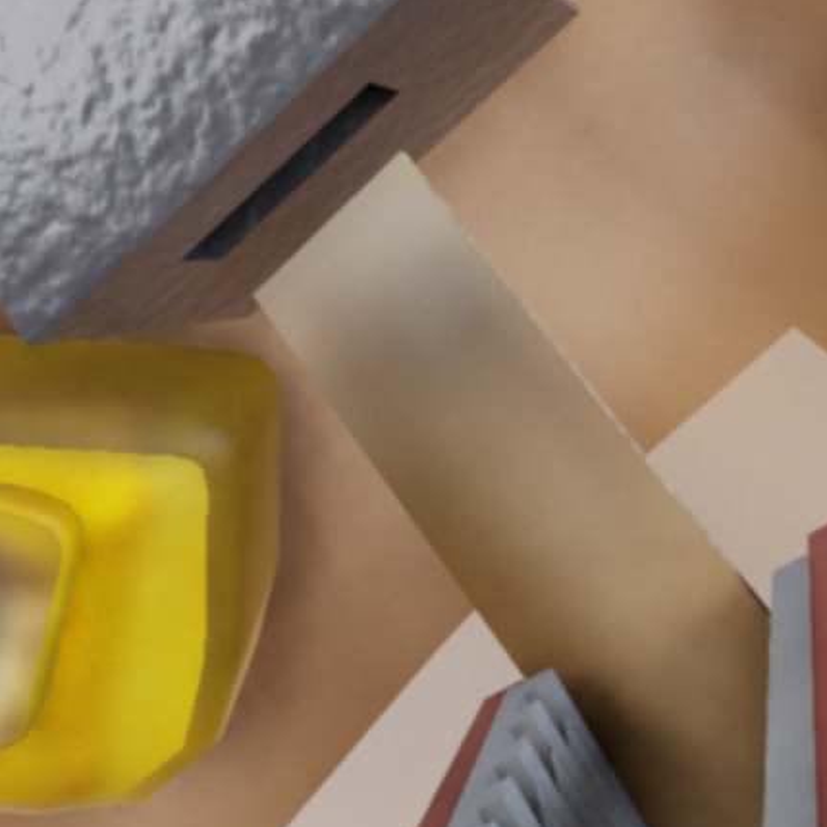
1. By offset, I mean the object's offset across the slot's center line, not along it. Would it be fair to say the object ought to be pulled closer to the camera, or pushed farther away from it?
pushed
